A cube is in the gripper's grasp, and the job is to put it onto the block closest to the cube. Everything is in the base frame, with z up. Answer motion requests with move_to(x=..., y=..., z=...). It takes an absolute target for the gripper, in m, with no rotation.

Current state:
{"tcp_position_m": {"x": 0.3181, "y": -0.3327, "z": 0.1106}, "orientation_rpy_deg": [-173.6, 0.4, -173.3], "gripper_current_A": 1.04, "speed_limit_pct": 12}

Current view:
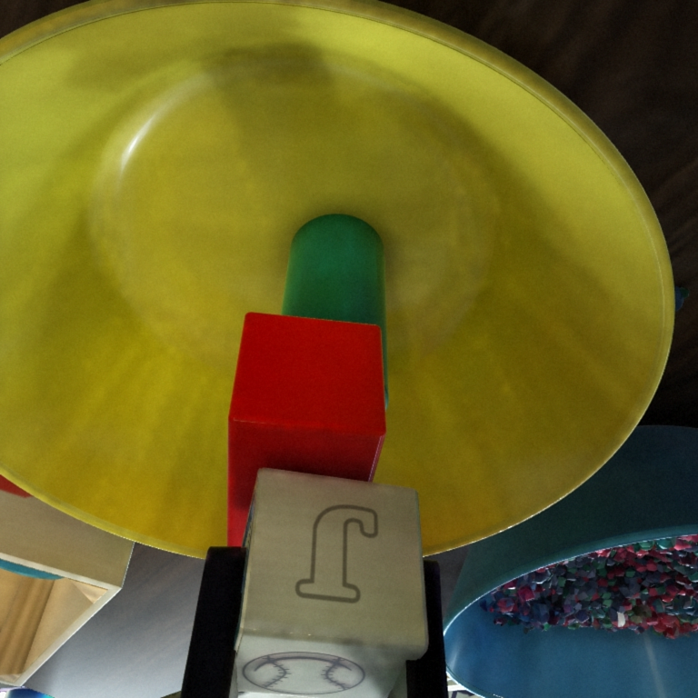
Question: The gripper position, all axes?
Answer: {"x": 0.3181, "y": -0.3327, "z": 0.1106}
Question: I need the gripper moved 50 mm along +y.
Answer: move_to(x=0.3181, y=-0.2827, z=0.1106)
